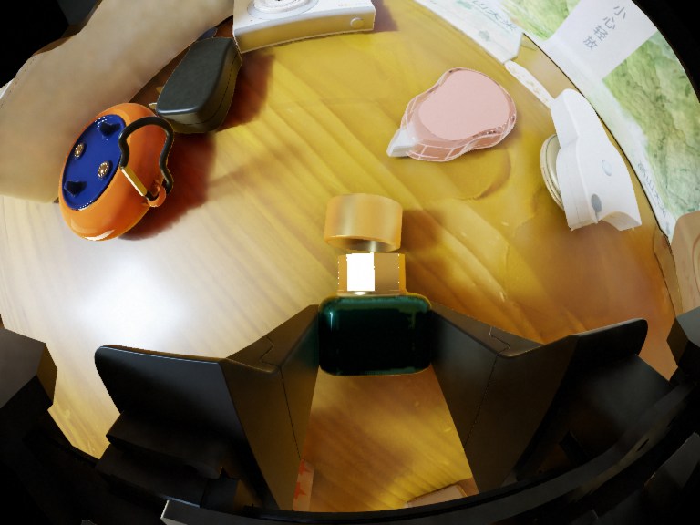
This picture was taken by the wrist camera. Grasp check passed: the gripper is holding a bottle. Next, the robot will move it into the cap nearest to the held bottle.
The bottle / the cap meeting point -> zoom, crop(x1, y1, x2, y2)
crop(280, 160, 480, 360)
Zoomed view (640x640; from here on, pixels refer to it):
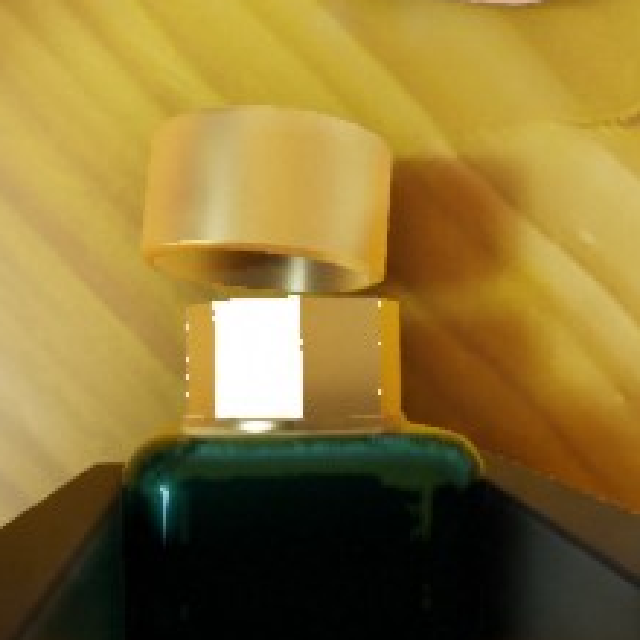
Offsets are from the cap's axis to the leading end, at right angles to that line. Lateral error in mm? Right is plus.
4.2 mm
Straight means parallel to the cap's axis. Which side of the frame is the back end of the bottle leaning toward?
Right
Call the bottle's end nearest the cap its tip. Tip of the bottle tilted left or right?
Left
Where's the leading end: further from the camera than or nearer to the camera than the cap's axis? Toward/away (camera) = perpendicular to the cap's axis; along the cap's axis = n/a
nearer
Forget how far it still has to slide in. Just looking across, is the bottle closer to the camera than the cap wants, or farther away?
closer
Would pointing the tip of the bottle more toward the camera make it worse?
Yes
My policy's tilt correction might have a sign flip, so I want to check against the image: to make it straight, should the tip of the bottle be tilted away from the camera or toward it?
The tip should be tilted away from the camera.
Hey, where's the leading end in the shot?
(292, 301)
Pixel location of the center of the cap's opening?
(261, 273)
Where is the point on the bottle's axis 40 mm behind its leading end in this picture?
(295, 630)
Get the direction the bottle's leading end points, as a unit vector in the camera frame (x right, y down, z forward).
[-0.01, -1.00, 0.06]
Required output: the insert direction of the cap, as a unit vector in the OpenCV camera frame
[0.09, -0.99, 0.11]
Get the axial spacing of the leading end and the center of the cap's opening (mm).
3.7 mm
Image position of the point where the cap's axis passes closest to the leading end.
(258, 302)
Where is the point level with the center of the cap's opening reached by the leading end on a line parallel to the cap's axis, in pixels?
(295, 271)
